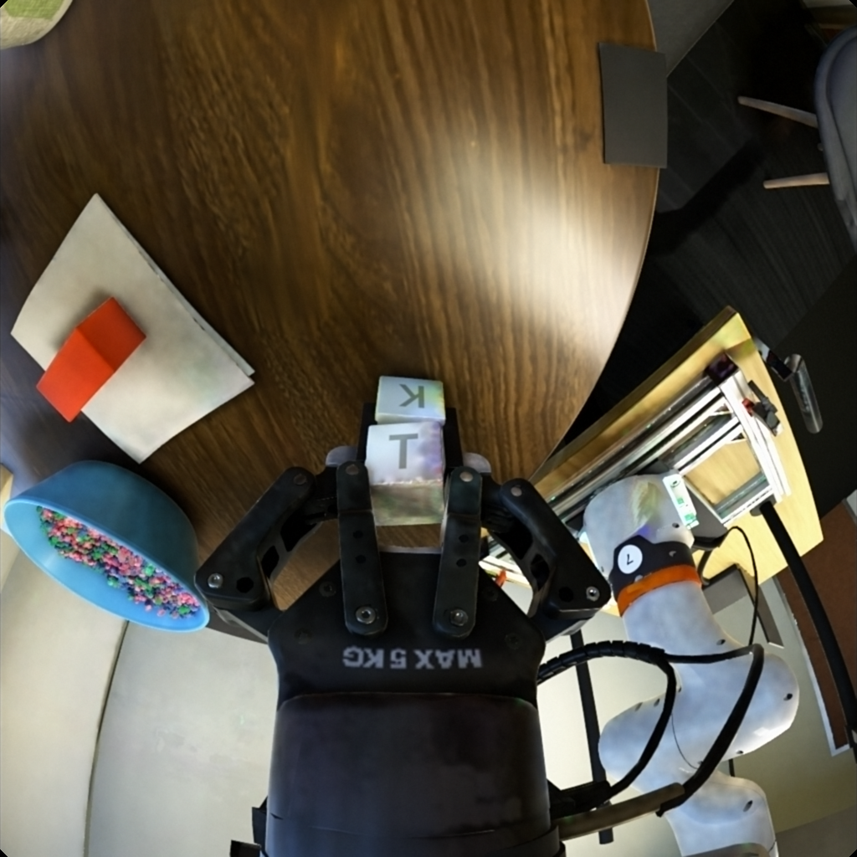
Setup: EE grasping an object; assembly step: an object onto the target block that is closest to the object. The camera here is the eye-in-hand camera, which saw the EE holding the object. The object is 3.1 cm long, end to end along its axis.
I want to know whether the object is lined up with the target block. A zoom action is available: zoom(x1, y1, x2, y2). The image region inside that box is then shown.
zoom(340, 400, 470, 530)
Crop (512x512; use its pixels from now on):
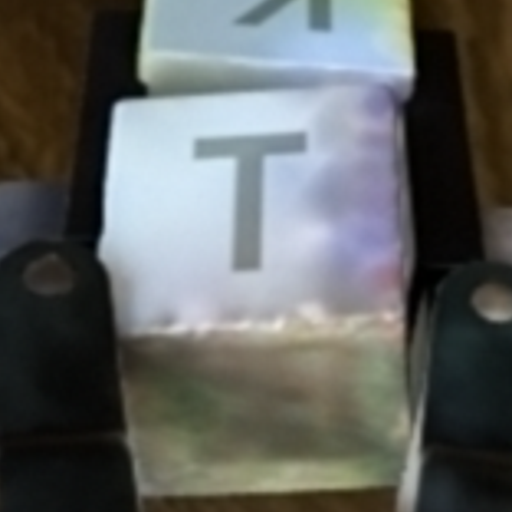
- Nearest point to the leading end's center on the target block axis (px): (266, 183)
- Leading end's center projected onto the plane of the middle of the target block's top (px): (267, 164)
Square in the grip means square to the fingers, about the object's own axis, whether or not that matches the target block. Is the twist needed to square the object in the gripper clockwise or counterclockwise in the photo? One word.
clockwise
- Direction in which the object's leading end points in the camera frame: [-0.01, -0.72, 0.70]
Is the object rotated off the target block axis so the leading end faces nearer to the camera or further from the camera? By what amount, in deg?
4° nearer
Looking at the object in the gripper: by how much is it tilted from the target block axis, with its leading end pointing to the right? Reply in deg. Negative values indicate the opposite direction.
0
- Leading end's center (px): (266, 182)
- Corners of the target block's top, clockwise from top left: (138, 53), (417, 75), (381, 264), (131, 246)
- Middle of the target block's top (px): (266, 165)
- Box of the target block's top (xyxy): [131, 53, 417, 264]
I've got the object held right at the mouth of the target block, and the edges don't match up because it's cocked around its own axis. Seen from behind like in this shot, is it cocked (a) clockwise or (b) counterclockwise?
b
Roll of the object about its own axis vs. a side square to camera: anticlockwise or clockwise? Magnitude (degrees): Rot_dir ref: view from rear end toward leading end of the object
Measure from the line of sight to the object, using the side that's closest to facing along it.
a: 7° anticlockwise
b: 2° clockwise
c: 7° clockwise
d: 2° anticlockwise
a
